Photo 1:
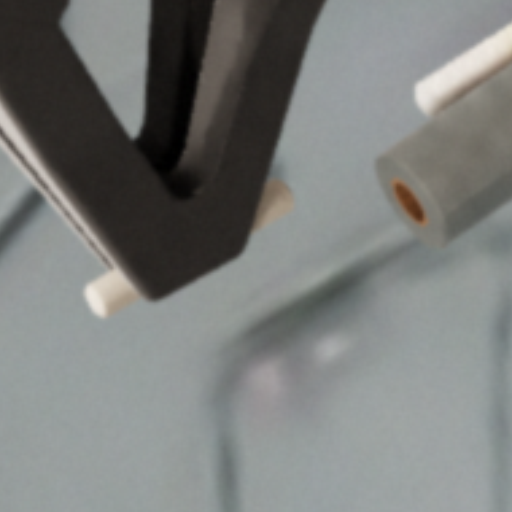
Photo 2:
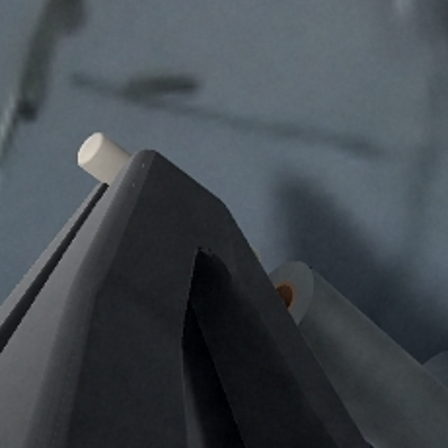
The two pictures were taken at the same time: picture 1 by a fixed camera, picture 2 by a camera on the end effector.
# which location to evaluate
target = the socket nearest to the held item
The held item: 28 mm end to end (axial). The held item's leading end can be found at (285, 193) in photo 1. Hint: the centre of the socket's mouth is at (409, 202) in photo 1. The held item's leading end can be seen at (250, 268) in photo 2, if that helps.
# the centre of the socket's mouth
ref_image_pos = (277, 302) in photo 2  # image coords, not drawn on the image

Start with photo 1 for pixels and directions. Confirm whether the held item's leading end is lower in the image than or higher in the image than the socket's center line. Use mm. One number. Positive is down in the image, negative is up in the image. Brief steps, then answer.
Leading end at (285, 193), socket at (409, 202)
Gap along the axis ≈ 12.6 mm
Pushed straight in, it lands at (367, 137)
Its miss has a component of 78.0 px up in the image
Scale that way ≈ 8.26 px/mm
Offset = 78.0 / 8.26 = 9.4 mm
Final answer: -9.4
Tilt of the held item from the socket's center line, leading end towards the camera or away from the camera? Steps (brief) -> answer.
Leading end at (285, 193)
20 mm back along its center line: (149, 271)
If it were straight, that would be at (153, 283)
The difference has a component of 3.3 px towards the camera
At about 2.25 px/mm, that's 3.3 / 2.25 = 1.5 mm
Its back end leans asin(1.5 / 20) = 4° that way, so its leading end points away from the camera
Final answer: Away
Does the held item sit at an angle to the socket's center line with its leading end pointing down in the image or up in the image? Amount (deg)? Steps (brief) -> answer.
Leading end at (285, 193)
20 mm back along its center line: (149, 271)
If it were straight, that would be at (153, 283)
The difference has a component of 12.5 px up in the image
At about 8.41 px/mm, that's 12.5 / 8.41 = 1.5 mm
Its back end leans asin(1.5 / 20) = 4° that way, so its leading end points down in the image
Final answer: 4 degrees down
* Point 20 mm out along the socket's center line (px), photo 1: (279, 292)
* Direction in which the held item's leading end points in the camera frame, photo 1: [0.80, -0.47, 0.37]
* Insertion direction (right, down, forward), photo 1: [0.78, -0.55, 0.30]
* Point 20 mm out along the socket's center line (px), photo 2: (180, 219)
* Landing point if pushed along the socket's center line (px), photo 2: (314, 323)
